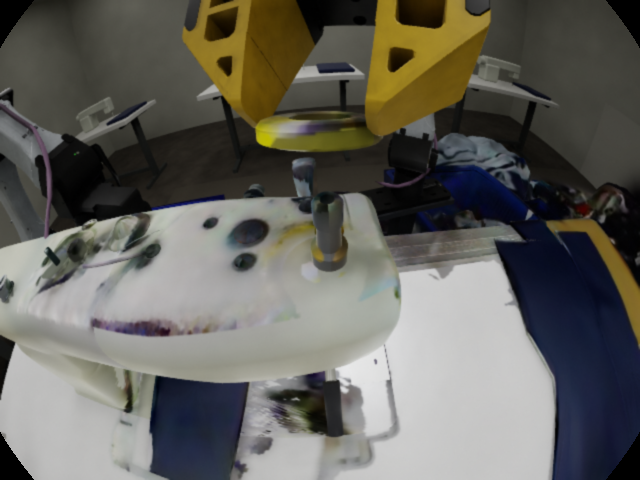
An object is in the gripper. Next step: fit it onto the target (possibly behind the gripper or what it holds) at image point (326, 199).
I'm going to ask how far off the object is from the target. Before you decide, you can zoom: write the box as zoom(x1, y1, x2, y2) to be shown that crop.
zoom(240, 60, 440, 260)
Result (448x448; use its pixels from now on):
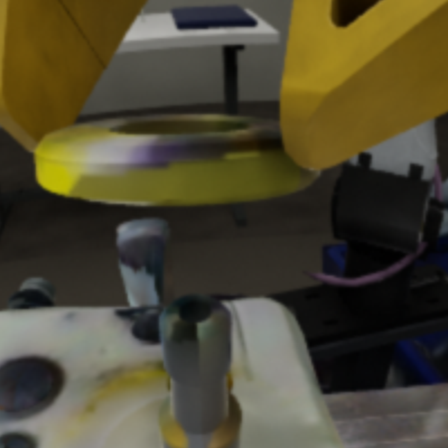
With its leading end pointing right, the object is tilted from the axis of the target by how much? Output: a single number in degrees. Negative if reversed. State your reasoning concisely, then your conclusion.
Leading end at (182, 168)
10 mm back along its center line: (182, 92)
If it were straight, that would be at (177, 94)
The difference has a component of 6.1 px right
At about 8.29 px/mm, that's 6.1 / 8.29 = 0.7 mm
Its top leans asin(0.7 / 10) = 4° that way, so its leading end points left
Answer: -4
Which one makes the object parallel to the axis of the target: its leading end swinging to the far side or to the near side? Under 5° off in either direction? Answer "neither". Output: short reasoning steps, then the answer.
Leading end at (182, 168)
10 mm back along its center line: (182, 92)
If it were straight, that would be at (177, 94)
The difference has a component of 3.8 px to the far side
At about 2.14 px/mm, that's 3.8 / 2.14 = 1.8 mm
Its top leans asin(1.8 / 10) = 10° that way, so its leading end points to the near side
Answer: far side
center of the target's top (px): (194, 311)
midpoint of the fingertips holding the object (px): (146, 136)
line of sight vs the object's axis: 77°
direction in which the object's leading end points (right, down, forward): [-0.01, 0.81, 0.59]
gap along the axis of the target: 23.5 mm
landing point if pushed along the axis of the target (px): (192, 312)
